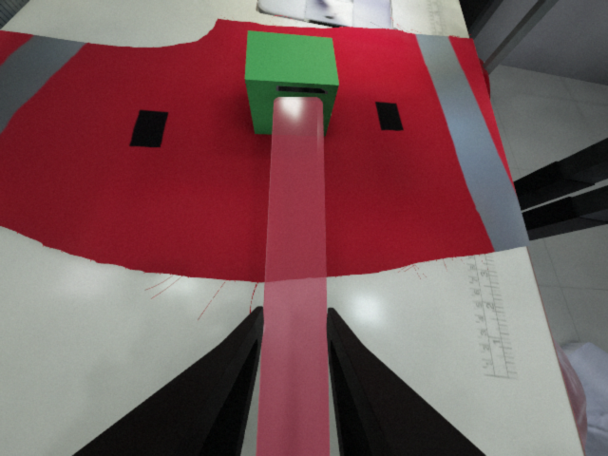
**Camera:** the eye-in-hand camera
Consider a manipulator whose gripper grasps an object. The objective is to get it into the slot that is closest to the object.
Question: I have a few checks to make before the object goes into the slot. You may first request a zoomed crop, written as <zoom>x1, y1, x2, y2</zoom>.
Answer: <zoom>170, 60, 410, 300</zoom>
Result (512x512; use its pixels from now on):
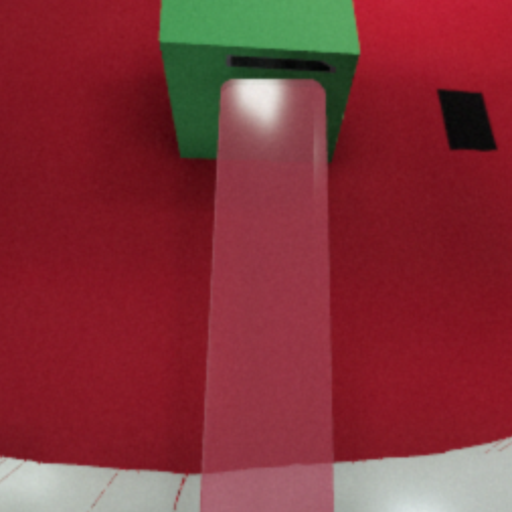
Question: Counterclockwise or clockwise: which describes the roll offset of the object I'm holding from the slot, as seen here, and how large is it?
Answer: Counterclockwise, 6°.
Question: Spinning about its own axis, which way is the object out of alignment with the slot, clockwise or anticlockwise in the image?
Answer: It's out anticlockwise.
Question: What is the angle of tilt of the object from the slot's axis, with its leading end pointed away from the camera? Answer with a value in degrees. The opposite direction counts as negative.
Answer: -5
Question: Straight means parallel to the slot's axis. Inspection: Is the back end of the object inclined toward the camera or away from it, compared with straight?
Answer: The back end is inclined 5° away from the camera.
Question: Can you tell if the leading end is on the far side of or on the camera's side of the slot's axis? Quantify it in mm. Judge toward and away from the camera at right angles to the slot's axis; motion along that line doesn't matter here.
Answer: Camera's side, 4.2 mm
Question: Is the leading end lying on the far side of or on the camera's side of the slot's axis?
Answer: Camera's side
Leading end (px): (273, 82)
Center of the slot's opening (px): (281, 64)
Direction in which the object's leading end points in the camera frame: [0.01, -0.97, 0.23]
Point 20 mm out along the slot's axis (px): (284, 106)
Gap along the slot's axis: 13.9 mm
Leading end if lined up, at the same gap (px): (283, 93)
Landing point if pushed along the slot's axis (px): (272, 52)
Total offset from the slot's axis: 5.3 mm
